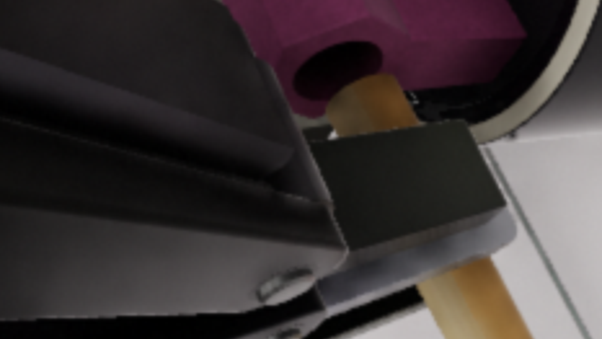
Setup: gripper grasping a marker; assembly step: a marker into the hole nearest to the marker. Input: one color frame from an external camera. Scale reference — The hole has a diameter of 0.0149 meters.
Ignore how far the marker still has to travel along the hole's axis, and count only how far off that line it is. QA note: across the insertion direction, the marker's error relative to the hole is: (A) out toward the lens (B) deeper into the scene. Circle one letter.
B
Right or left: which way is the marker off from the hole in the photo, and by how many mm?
Right, 1.6 mm
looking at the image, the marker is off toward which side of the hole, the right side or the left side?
the right side
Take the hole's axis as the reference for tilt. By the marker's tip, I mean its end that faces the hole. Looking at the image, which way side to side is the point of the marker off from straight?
Left
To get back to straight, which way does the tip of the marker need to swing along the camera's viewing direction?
Away from the camera
